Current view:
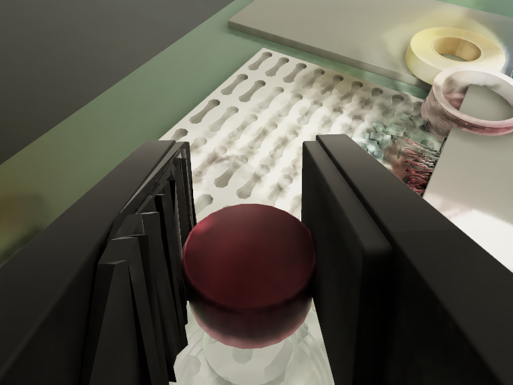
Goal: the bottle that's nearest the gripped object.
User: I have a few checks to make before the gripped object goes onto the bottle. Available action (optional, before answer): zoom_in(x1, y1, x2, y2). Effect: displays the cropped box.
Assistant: zoom_in(110, 185, 310, 385)
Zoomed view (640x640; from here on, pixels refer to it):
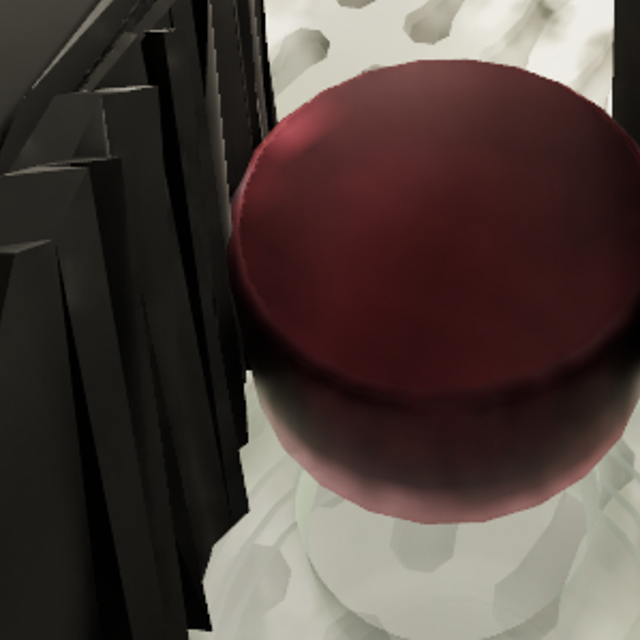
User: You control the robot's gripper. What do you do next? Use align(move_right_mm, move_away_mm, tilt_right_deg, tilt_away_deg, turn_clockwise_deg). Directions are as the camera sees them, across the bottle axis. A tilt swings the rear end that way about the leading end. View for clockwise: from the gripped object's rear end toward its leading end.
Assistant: align(-0.5, -3.9, 0, -7, 0)
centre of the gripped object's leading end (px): [450, 338]
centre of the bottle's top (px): [446, 475]
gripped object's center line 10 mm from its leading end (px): [446, 246]
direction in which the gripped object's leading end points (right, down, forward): [0.01, 0.73, 0.69]
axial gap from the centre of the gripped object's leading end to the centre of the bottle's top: 14.0 mm
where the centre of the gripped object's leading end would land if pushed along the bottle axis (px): [452, 420]
